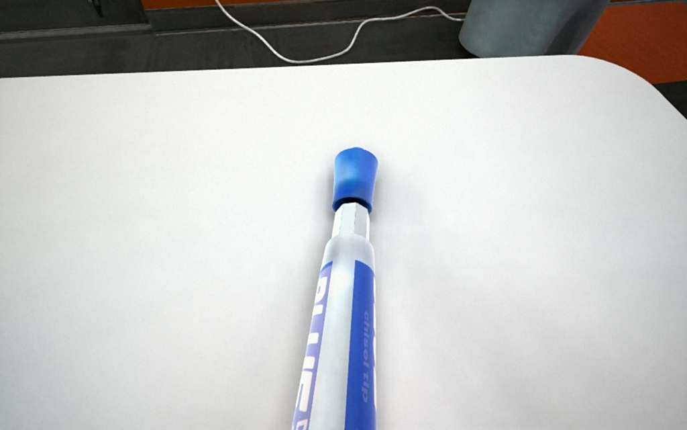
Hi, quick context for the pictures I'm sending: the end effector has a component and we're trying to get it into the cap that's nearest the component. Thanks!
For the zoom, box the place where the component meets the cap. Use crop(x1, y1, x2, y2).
crop(240, 120, 450, 330)
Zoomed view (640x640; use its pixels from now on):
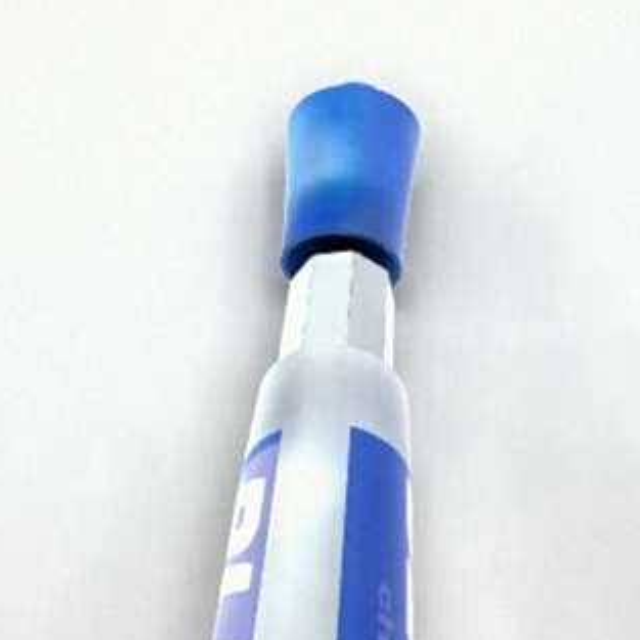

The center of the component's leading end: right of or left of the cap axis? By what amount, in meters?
right, 0.0005 m

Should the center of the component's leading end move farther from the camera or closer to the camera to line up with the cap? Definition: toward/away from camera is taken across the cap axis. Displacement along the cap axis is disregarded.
farther

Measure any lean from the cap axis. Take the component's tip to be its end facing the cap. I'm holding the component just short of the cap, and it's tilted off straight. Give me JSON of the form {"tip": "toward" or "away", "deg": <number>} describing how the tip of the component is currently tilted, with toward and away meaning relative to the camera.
{"tip": "away", "deg": 19}

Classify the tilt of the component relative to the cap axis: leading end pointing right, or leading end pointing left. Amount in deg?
0°

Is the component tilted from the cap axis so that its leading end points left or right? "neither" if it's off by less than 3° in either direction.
neither

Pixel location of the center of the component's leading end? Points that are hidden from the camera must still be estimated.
(342, 292)

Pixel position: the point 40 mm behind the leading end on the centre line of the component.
(319, 559)

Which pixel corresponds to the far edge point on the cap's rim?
(338, 297)

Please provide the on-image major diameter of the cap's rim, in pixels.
110 px

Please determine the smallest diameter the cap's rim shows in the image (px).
62 px

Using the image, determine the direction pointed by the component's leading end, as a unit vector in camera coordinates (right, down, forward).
[0.08, -0.61, 0.79]

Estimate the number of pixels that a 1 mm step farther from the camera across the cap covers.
4.4

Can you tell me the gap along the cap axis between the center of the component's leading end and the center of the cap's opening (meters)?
0.0057 m

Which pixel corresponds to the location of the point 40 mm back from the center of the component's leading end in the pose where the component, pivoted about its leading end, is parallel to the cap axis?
(312, 621)

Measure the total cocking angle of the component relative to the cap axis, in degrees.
19°
